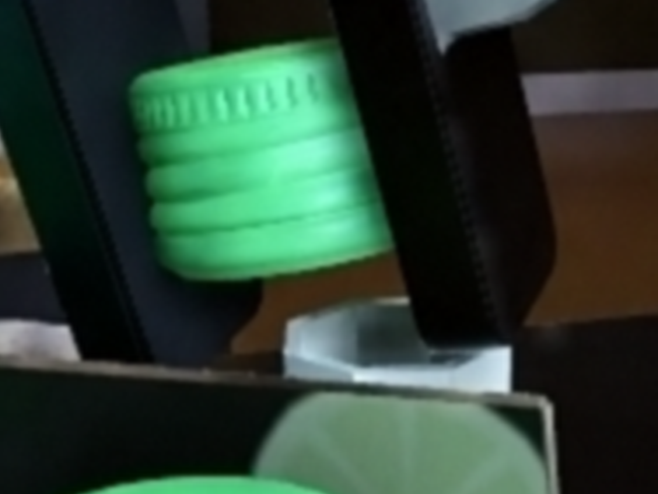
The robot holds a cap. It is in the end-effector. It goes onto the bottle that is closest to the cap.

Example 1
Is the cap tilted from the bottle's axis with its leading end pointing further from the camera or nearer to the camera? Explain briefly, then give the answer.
If it were straight, the cap would be seen about 73° from end-on
It's seen about 81° from end-on
Its rear end leans 81 - 73 = 8° further from the camera, so its leading end points nearer to the camera
Answer: Nearer
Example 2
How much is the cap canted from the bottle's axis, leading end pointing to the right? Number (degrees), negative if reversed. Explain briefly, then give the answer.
Leading end at [317, 246]
10 mm back along its center line: [295, 134]
If it were straight, that would be at [316, 134]
The difference has a component of 21.7 px to the left
At about 12.08 px/mm, that's 21.7 / 12.08 = 1.8 mm
Its rear end leans asin(1.8 / 10) = 10° that way, so its leading end points to the right
Answer: 10
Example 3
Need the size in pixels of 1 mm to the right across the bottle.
11.5
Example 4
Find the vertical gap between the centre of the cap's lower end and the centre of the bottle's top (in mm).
8.4 mm
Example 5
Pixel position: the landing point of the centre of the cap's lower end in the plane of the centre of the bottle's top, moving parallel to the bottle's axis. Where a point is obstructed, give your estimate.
[318, 337]
